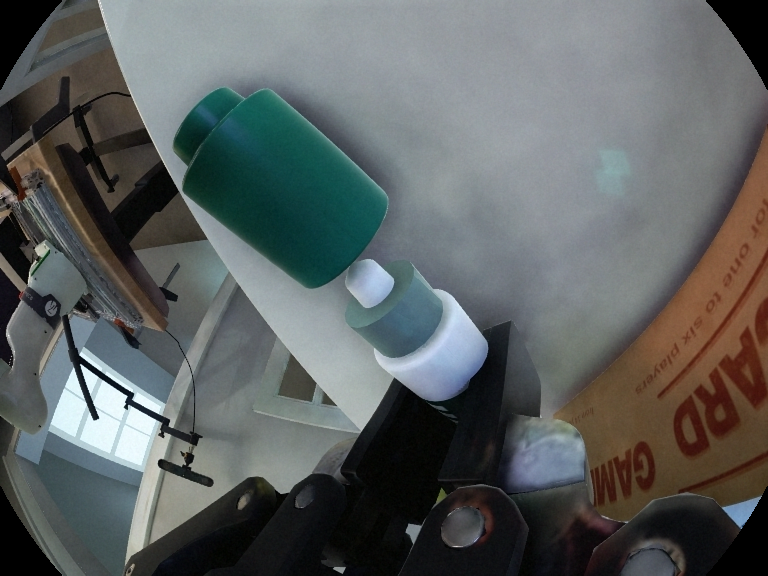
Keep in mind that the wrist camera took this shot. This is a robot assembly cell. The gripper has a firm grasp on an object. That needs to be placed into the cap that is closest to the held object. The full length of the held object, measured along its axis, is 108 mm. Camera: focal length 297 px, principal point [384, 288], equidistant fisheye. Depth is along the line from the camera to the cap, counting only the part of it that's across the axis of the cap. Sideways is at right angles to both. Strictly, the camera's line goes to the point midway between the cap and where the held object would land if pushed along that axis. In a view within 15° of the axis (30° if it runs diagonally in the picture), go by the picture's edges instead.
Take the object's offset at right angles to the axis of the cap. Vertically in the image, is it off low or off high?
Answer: Low

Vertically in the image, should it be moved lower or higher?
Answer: Higher

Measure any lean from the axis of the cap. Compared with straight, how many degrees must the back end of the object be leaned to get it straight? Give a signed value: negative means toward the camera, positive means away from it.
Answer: +4°

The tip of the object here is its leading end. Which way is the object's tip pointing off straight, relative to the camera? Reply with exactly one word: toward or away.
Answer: away

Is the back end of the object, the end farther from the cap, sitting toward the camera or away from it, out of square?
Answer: Toward the camera

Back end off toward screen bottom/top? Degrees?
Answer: Toward screen bottom, 6°

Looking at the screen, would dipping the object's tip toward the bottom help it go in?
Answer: Yes
